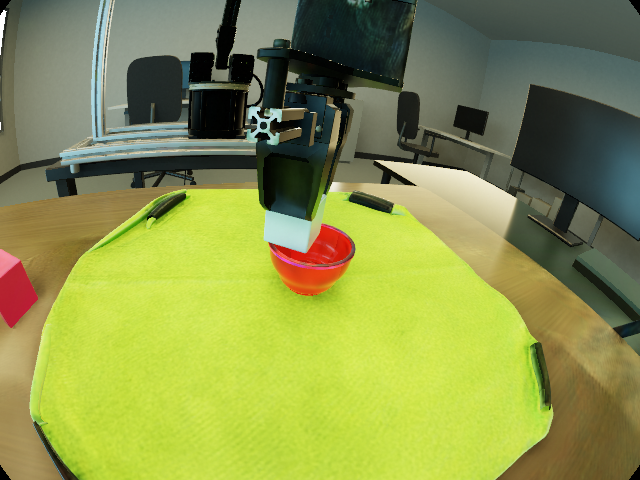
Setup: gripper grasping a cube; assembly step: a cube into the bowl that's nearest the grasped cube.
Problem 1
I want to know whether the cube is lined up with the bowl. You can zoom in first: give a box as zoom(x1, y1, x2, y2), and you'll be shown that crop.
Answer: zoom(210, 140, 410, 340)
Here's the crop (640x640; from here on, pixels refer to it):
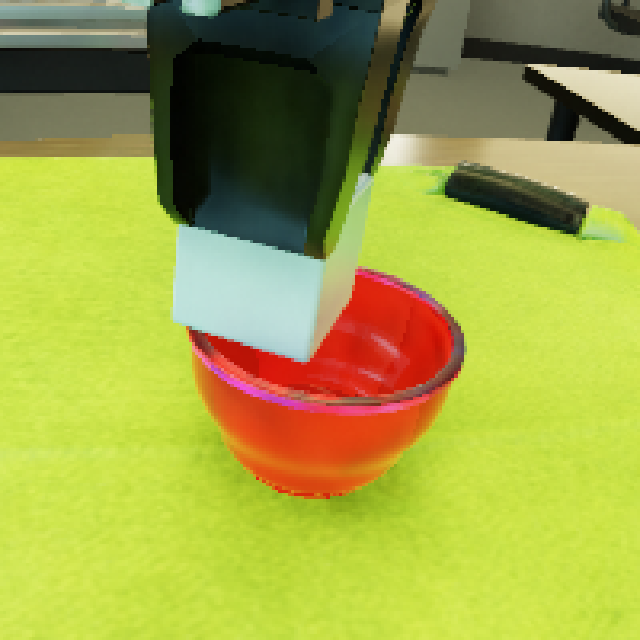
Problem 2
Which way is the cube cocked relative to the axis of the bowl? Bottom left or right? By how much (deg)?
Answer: left, 2°
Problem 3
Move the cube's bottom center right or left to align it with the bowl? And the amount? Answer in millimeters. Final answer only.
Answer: right, 10.5 mm
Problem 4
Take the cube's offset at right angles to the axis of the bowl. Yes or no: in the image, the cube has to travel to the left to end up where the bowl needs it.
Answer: No
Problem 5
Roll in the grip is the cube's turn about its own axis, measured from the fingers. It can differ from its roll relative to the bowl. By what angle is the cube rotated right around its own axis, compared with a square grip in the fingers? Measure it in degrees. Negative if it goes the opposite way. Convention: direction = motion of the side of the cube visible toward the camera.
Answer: -1
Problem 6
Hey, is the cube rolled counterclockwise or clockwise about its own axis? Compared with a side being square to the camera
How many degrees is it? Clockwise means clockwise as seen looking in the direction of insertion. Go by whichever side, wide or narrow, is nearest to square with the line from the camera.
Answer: clockwise, 17°
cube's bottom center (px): (264, 311)
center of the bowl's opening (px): (327, 321)
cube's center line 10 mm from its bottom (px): (272, 257)
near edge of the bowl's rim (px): (323, 394)
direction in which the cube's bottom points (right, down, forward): [-0.17, 0.85, 0.50]
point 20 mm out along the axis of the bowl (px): (344, 211)
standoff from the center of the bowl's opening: 1.0 mm
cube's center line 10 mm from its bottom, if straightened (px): (270, 257)
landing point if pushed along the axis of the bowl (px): (264, 316)
